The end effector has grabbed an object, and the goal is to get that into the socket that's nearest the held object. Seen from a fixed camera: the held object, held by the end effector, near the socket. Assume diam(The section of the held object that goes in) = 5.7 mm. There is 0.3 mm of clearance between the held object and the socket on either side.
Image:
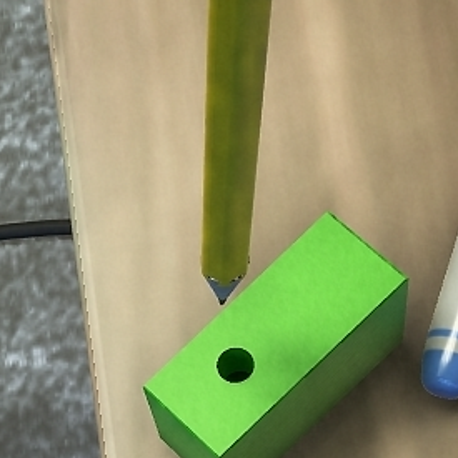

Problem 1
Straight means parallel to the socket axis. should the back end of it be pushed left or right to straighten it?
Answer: left
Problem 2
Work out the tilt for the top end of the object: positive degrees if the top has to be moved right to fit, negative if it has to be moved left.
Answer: -5°
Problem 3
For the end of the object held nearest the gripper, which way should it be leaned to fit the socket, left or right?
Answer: left
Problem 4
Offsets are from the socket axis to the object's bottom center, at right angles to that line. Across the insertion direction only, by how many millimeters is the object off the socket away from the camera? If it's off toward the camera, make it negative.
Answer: +5.8 mm
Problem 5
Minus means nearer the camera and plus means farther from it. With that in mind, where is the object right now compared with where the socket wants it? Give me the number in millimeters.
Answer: +5.8 mm
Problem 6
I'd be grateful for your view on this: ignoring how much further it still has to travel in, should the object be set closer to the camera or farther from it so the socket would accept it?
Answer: closer
